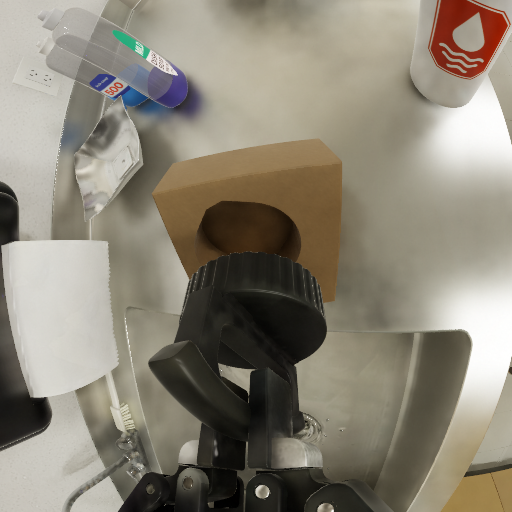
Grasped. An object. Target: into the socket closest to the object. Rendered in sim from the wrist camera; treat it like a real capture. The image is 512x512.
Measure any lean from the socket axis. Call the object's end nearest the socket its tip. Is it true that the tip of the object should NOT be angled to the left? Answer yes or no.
no

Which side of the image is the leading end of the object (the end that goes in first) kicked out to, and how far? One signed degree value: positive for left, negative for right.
-4.0°

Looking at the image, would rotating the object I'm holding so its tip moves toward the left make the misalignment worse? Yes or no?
No

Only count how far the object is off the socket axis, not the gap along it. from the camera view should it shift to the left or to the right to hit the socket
to the left

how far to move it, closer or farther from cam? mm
farther, 5.5 mm

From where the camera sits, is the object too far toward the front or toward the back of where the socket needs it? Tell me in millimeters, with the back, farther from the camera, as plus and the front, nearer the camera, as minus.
-5.5 mm

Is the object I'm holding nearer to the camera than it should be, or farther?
It's nearer than it should be.
